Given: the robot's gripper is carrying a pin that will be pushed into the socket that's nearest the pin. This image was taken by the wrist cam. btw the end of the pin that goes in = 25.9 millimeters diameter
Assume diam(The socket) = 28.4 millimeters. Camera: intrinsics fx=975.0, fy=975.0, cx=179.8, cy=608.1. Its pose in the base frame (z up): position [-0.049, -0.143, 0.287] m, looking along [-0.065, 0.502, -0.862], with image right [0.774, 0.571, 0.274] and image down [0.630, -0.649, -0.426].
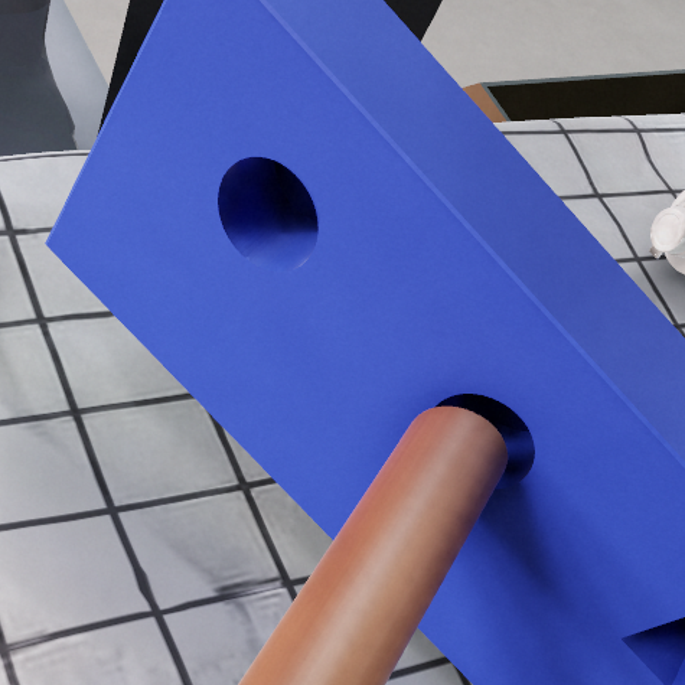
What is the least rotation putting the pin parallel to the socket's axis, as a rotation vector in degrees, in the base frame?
[0, 0, -4]

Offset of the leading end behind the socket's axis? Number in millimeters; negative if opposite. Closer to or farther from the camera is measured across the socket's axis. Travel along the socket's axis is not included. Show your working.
Leading end at (458, 446), socket at (478, 443)
Gap along the axis ≈ 2.4 mm
Pushed straight in, it lands at (462, 440)
Its miss has a component of 7.7 px away from the viewer
Scale that way ≈ 3.09 px/mm
Offset = 7.7 / 3.09 = 2.5 mm
Answer: 2.5

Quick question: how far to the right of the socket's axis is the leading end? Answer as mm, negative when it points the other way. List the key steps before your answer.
Leading end at (458, 446), socket at (478, 443)
Gap along the axis ≈ 2.4 mm
Pushed straight in, it lands at (462, 440)
Its miss has a component of 14.6 px to the left
Scale that way ≈ 4.02 px/mm
Offset = 14.6 / 4.02 = 3.6 mm
Answer: -3.6

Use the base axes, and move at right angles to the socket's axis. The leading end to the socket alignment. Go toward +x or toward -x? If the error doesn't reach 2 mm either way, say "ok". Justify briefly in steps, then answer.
Move to the right ≈ 3.6 mm, along [1.00, 0.00, 0.08]
Move away from the viewer ≈ -2.5 mm, along [0.08, 0.00, -1.00]
x: 3.6 × 1.0 + -2.5 × 0.08 = 3.4 mm
Answer: +x

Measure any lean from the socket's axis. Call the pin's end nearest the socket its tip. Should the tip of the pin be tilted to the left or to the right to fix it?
The tip should be tilted to the right.

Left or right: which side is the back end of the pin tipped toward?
Right

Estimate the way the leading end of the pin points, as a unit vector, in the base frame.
[-0.07, 1.00, 0.00]

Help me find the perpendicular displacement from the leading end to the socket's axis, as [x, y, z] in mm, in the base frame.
[3.4, 0.0, 2.8]
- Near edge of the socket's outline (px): (506, 405)
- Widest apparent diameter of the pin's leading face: 104 px
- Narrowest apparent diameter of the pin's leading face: 78 px
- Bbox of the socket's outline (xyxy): [425, 393, 534, 489]
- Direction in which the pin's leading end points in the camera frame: [0.51, -0.69, 0.51]
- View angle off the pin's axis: 43°
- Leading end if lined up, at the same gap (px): (474, 448)
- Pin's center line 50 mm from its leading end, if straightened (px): (363, 571)
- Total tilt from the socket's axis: 4°
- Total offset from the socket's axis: 4.4 mm
